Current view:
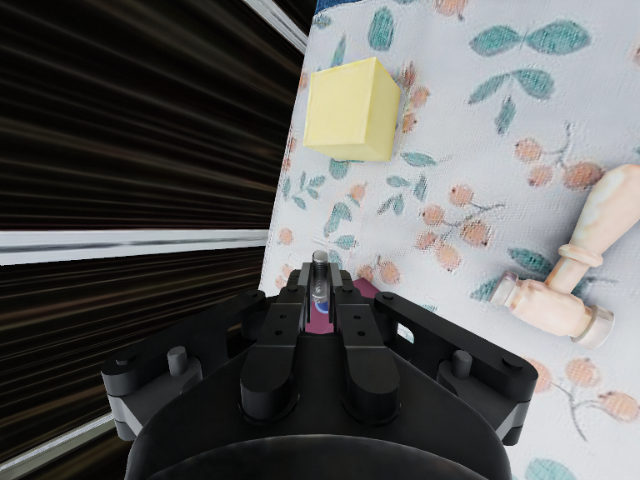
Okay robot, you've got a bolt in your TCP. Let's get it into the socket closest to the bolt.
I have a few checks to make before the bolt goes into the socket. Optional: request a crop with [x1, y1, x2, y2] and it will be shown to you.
[240, 240, 350, 350]
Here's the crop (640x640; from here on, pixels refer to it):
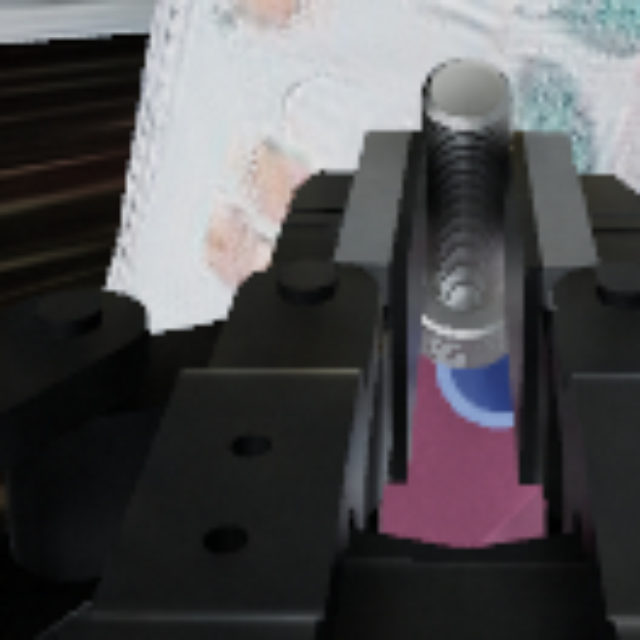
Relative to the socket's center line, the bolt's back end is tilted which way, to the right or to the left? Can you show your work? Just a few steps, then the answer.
Leading end at (465, 315)
30 mm back along its center line: (466, 190)
If it were straight, that would be at (362, 238)
The difference has a component of 93.4 px to the right
At about 8.06 px/mm, that's 93.4 / 8.06 = 11.6 mm
Its back end leans asin(11.6 / 30) = 23° that way, so its leading end points to the left
Answer: right
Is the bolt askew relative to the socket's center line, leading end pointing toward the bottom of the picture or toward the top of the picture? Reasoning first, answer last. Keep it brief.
Leading end at (465, 315)
30 mm back along its center line: (466, 190)
If it were straight, that would be at (362, 238)
The difference has a component of 41.4 px toward the top of the picture
At about 8.2 px/mm, that's 41.4 / 8.2 = 5.0 mm
Its back end leans asin(5.0 / 30) = 10° that way, so its leading end points toward the bottom of the picture
Answer: down
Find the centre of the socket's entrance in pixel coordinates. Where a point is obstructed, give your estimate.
(505, 349)
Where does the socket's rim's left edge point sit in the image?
(447, 356)
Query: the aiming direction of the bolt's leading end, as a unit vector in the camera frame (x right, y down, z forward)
[0.00, 0.65, 0.76]
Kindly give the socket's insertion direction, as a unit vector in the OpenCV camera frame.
[0.39, 0.47, 0.79]
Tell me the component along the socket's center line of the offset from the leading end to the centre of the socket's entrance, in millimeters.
15.9 mm
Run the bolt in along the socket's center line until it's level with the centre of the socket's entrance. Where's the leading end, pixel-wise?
(509, 349)
